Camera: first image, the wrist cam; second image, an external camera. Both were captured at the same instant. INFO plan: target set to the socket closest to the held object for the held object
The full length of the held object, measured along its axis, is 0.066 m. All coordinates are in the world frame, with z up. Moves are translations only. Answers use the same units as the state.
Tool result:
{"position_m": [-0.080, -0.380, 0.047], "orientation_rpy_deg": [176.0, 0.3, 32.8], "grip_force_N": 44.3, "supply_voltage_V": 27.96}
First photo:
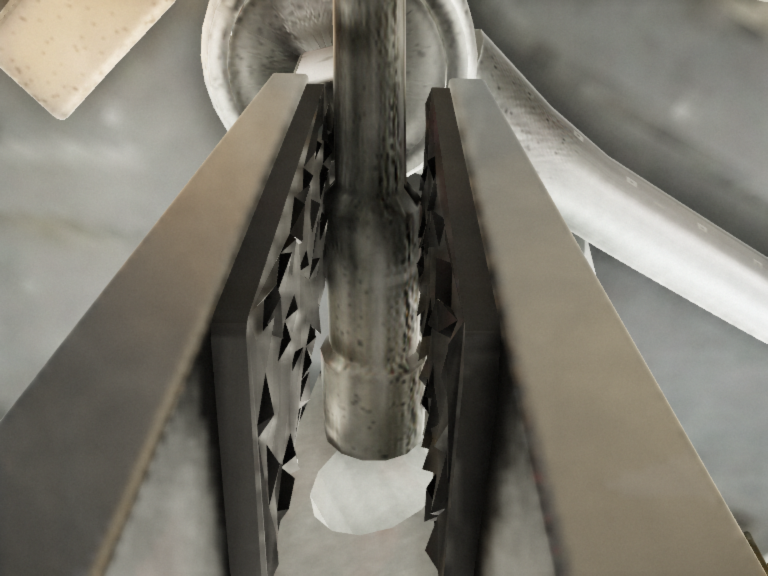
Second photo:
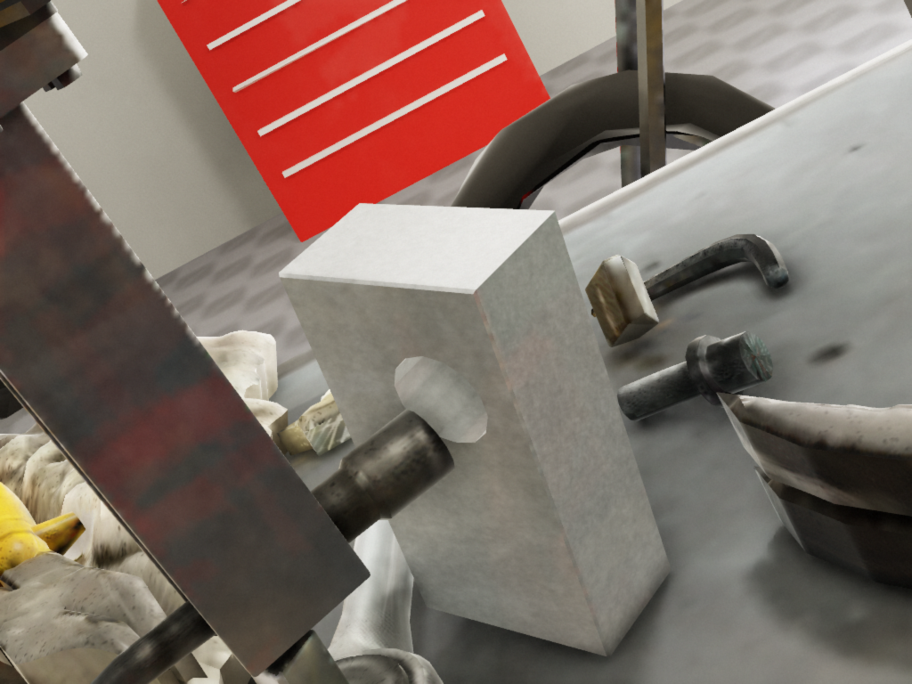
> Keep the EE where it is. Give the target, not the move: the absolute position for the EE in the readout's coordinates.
[-0.080, -0.380, 0.047]
